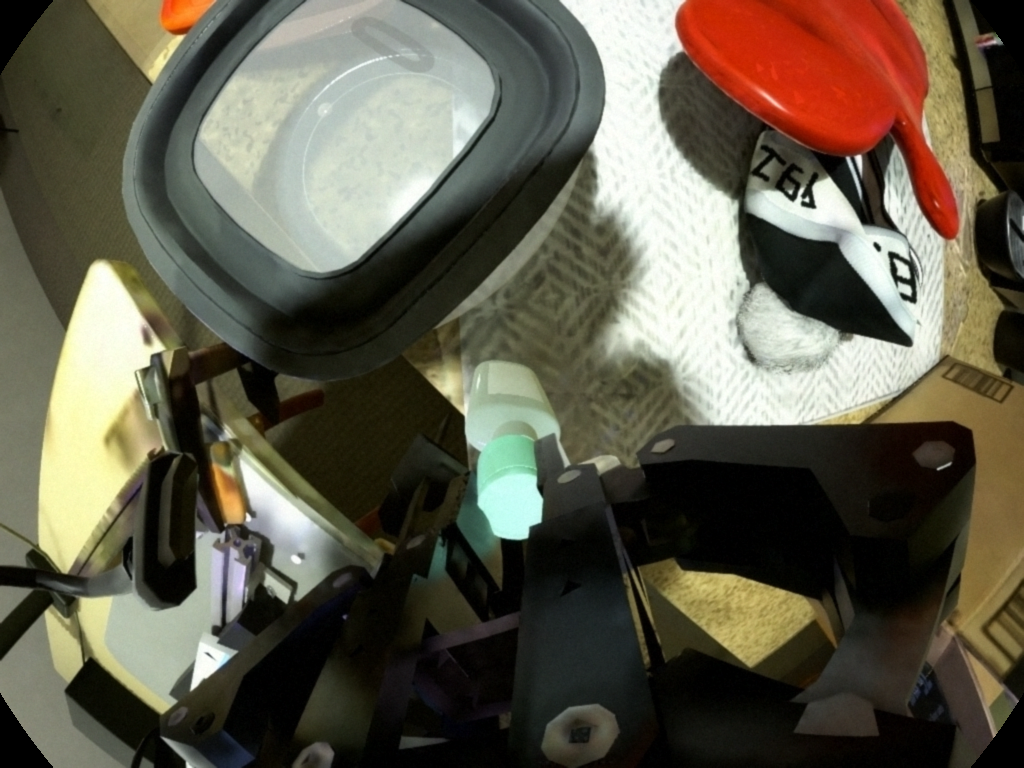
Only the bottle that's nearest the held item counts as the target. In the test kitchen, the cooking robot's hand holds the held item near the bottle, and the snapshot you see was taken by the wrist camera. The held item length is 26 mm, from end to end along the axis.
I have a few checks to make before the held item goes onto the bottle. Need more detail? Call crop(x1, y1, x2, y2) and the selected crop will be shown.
crop(450, 410, 580, 540)
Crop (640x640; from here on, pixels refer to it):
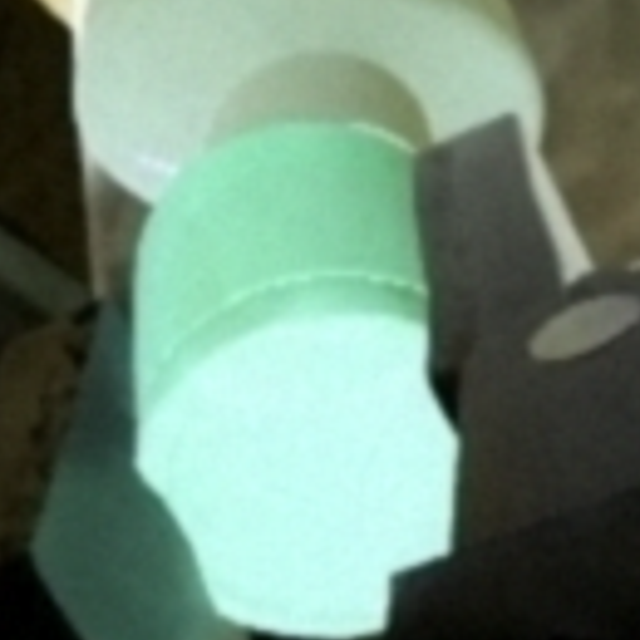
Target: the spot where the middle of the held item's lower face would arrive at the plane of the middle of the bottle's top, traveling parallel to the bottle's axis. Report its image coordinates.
[297, 211]
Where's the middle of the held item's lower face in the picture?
[304, 271]
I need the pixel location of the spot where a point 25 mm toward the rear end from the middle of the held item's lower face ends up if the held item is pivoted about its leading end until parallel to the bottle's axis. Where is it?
[328, 476]
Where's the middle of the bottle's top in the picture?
[330, 232]
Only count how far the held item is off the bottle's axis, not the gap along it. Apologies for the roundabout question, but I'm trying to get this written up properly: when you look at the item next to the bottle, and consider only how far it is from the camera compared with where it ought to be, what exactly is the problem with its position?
It's too close to the camera
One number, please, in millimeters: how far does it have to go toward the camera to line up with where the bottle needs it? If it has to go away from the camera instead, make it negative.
-2.0 mm
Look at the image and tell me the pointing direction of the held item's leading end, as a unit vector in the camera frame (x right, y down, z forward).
[-0.07, -0.30, 0.95]
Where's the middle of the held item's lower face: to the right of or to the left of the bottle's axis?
Left
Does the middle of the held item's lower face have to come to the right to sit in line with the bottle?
Yes
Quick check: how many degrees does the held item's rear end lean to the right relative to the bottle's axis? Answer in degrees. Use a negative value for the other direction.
1
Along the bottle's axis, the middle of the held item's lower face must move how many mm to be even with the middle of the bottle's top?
9.2 mm
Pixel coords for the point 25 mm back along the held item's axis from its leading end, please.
[335, 481]
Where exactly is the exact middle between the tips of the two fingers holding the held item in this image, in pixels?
[329, 369]
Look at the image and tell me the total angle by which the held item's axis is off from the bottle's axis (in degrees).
1°
